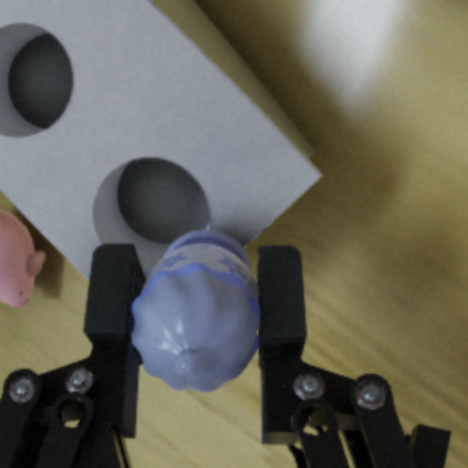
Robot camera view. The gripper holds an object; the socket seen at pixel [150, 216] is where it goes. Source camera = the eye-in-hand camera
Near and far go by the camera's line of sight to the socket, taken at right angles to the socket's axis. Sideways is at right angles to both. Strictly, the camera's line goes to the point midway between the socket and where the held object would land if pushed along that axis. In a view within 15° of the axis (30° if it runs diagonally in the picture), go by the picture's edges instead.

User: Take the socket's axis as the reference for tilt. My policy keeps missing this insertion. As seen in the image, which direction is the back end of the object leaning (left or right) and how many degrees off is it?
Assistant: Right, 2 degrees

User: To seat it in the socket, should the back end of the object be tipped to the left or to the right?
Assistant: left

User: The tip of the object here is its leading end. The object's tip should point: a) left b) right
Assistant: b

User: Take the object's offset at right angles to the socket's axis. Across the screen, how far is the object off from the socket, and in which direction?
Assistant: 16 mm to the right

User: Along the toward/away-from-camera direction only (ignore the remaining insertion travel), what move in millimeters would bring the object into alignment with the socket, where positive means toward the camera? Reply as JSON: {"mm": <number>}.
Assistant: {"mm": 5}

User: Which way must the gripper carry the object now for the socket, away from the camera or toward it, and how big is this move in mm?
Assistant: Toward the camera, 5 mm.

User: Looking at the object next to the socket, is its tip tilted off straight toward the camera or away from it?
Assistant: Its tip is tilted off toward the camera.

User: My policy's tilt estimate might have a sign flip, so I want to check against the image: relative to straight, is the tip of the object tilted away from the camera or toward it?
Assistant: The tip is tilted toward the camera.

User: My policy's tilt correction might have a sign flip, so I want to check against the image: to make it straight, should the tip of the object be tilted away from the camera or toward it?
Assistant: The tip should be tilted away from the camera.
